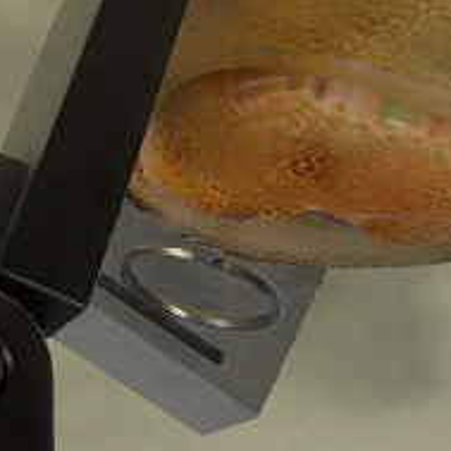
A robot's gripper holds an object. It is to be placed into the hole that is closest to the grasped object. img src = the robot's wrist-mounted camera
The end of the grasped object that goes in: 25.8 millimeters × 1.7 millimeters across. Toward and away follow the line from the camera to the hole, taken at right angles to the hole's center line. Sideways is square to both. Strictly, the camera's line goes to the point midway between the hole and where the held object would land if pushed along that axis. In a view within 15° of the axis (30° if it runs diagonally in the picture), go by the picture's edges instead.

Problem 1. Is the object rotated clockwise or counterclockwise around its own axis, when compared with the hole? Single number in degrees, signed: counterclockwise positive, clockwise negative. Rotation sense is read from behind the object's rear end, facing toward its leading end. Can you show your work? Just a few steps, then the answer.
Across its leading end, its midline runs from x=137, y=296 to x=202, y=323
Matched to the hole, that would run from x=140, y=290 to x=200, y=329
So it's rolled about 11° counterclockwise
So: 11
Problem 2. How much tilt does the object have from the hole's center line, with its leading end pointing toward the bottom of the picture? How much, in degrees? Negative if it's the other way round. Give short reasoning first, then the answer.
Leading end at x=170, y=310
50 mm back along its center line: x=315, y=211
If it were straight, that would be at x=314, y=220
The difference has a component of 8.0 px toward the top of the picture
At about 8.26 px/mm, that's 8.0 / 8.26 = 1.0 mm
Its rear end leans asin(1.0 / 50) = 1° that way, so its leading end points toward the bottom of the picture
So: 1
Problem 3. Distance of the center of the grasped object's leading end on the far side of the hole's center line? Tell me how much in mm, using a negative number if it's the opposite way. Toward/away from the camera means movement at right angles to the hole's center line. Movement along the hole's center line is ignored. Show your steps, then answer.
Leading end at x=170, y=310, hole at x=160, y=319
Gap along the axis ≈ 13.1 mm
Pushed straight in, it lands at x=143, y=327
Its miss has a component of 19.1 px to the near side
Scale that way ≈ 5.45 px/mm
Offset = 19.1 / 5.45 = 3.5 mm
So: -3.5
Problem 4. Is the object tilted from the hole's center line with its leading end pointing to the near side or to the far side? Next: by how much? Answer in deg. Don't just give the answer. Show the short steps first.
Leading end at x=170, y=310
50 mm back along its center line: x=315, y=211
If it were straight, that would be at x=314, y=220
The difference has a component of 5.3 px to the far side
At about 6.87 px/mm, that's 5.3 / 6.87 = 0.8 mm
Its rear end leans asin(0.8 / 50) = 1° that way, so its leading end points to the near side
So: 1° to the near side
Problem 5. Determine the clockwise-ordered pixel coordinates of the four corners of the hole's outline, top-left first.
x=99, y=270, x=227, y=355, x=220, y=367, x=92, y=282
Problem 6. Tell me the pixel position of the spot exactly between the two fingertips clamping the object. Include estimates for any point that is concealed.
x=383, y=70
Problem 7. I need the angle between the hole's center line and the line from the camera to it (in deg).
24
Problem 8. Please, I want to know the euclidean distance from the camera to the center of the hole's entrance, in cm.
19.9 cm
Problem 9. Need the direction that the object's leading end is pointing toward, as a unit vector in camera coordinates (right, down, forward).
[-0.36, 0.40, 0.84]
